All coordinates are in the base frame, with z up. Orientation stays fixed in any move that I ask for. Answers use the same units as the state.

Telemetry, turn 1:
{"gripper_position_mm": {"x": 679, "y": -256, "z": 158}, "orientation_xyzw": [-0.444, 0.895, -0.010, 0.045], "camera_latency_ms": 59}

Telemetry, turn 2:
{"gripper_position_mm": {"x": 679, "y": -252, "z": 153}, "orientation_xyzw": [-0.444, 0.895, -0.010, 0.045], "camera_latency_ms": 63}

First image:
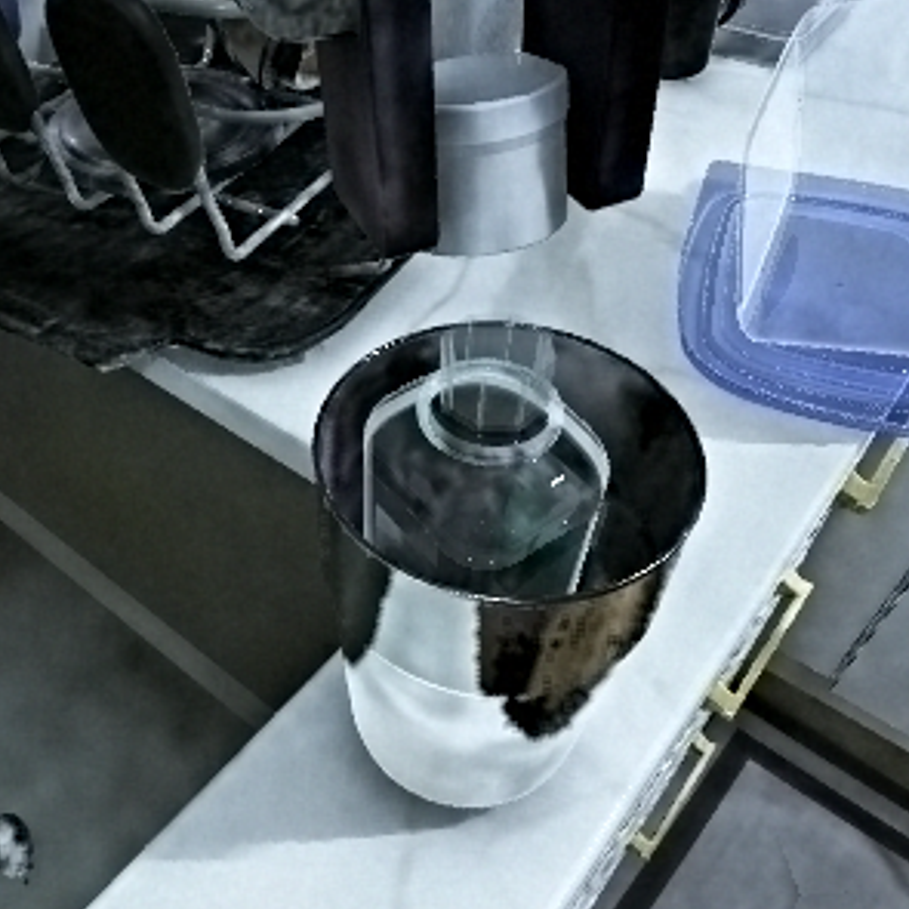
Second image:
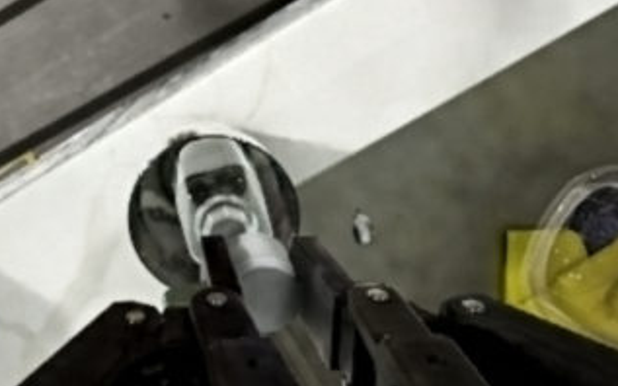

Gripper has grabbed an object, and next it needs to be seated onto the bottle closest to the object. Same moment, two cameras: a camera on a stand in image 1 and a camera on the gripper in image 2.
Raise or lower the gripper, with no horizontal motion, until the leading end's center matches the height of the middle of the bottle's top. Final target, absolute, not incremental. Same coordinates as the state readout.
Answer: {"x": 679, "y": -252, "z": 130}
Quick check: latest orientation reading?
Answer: [-0.444, 0.895, -0.010, 0.045]
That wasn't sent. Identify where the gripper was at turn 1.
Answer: {"x": 679, "y": -256, "z": 158}
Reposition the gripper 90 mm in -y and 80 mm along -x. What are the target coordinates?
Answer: {"x": 599, "y": -342, "z": 153}
